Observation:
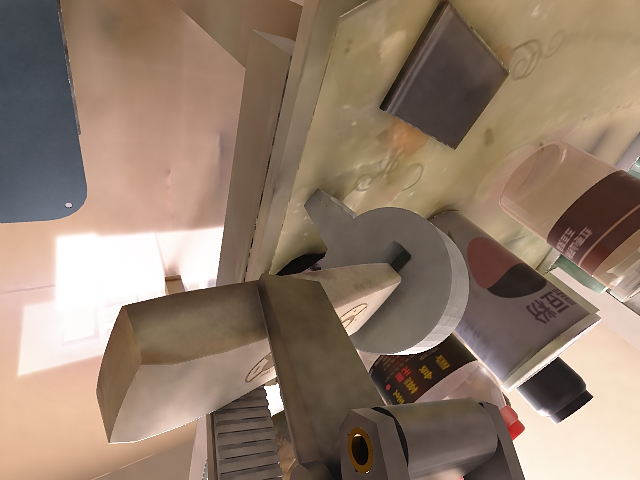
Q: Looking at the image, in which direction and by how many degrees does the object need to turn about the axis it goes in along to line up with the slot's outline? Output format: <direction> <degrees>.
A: counterclockwise 1.7
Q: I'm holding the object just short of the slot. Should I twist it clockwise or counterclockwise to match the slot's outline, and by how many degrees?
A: Counterclockwise, 1.7 degrees.
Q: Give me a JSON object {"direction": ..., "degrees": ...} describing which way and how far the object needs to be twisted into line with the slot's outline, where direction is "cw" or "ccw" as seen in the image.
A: {"direction": "ccw", "degrees": 1.7}
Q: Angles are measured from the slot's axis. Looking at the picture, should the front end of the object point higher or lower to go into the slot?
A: lower
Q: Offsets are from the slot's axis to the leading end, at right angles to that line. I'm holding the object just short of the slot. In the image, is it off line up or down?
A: down
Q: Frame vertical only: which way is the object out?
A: Toward the bottom
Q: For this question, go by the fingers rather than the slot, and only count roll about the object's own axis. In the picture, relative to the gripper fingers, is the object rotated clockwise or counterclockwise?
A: It's rotated clockwise.
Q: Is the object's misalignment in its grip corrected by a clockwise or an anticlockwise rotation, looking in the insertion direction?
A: Anticlockwise
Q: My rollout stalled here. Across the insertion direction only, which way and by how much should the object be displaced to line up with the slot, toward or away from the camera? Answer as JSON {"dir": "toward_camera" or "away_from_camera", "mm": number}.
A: {"dir": "away_from_camera", "mm": 5}
